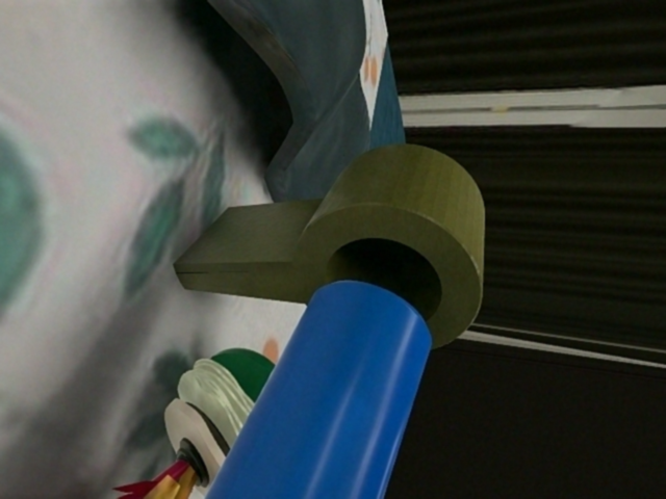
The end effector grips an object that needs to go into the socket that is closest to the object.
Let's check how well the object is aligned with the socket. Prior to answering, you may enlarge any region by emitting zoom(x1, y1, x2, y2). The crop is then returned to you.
zoom(190, 149, 540, 499)
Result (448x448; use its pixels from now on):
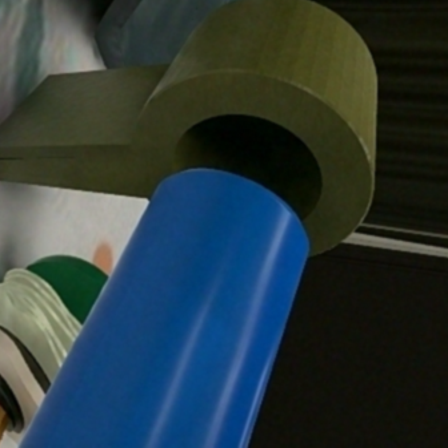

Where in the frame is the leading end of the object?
(233, 214)

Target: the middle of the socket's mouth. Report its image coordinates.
(244, 177)

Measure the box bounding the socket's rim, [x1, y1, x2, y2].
[172, 114, 322, 232]

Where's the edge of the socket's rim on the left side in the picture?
(172, 154)

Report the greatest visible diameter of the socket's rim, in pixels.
153 px

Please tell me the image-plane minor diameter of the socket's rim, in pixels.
114 px

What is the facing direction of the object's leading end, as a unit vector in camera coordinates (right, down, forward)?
[0.40, -0.72, 0.56]

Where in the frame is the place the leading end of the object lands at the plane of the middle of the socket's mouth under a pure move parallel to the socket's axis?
(244, 179)

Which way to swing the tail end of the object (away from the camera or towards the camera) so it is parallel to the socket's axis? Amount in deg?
towards, 16 deg

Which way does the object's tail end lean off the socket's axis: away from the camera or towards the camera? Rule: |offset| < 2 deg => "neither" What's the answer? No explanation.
away

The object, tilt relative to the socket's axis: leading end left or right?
right

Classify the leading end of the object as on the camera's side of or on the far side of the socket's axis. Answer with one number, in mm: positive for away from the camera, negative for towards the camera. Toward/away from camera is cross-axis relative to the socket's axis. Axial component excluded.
0.4
